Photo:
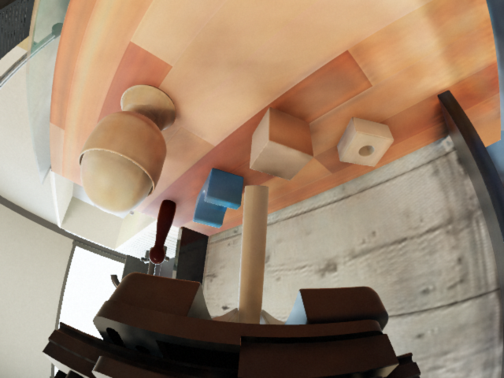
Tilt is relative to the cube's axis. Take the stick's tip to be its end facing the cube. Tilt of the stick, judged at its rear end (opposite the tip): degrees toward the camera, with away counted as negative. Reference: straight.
-24.5°
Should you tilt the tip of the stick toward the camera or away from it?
away
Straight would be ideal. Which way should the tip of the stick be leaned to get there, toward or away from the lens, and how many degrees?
Away from the lens, 24.5°
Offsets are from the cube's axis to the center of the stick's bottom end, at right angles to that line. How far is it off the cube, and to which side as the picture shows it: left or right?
14 mm to the left
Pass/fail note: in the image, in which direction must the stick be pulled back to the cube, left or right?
Right
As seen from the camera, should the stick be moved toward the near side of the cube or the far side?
near
